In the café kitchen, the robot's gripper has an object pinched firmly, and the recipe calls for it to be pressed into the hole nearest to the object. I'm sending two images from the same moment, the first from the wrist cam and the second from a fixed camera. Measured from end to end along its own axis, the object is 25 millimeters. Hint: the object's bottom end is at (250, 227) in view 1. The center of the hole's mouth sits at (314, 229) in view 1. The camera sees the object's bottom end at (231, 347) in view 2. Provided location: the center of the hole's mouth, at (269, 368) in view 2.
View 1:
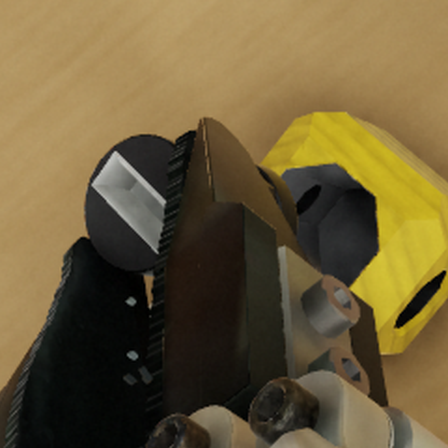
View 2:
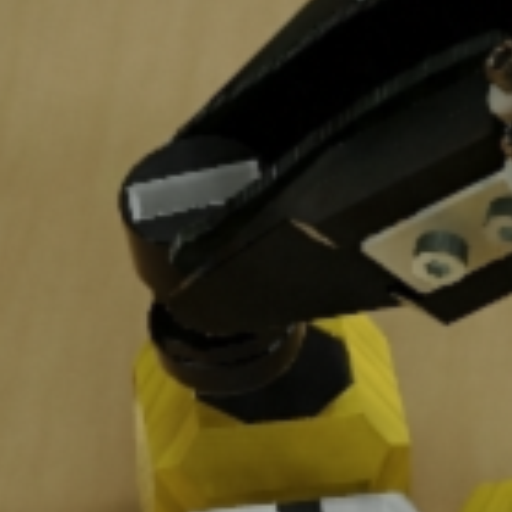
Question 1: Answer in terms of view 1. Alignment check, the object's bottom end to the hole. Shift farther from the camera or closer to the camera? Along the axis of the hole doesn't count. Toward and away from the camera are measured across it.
Closer
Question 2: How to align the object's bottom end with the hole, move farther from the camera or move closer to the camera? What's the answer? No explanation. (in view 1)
Closer
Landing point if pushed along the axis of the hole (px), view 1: (271, 231)
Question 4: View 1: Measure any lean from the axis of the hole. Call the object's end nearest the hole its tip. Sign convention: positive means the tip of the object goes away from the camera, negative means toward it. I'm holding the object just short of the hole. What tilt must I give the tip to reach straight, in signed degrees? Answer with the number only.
9.9
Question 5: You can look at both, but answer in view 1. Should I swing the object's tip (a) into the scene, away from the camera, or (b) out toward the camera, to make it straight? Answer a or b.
a
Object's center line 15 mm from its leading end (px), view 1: (186, 213)
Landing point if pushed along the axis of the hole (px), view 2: (232, 397)
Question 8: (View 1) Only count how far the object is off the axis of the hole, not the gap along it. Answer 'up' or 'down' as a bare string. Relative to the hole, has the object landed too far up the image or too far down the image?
down
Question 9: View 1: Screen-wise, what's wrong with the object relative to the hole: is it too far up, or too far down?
It's too far down on the screen.
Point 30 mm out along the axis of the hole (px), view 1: (226, 208)
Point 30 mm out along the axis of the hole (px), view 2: (265, 162)
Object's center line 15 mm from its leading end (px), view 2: (210, 254)
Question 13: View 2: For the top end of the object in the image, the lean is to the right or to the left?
left
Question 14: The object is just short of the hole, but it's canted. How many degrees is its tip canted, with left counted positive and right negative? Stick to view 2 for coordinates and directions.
-8.0°
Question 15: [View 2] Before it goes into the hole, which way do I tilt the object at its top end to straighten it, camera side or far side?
Far side
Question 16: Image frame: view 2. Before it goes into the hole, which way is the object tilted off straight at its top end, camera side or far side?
Camera side
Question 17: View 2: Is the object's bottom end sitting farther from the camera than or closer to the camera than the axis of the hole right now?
Closer
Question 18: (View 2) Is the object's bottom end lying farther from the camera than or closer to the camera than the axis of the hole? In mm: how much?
5 mm closer
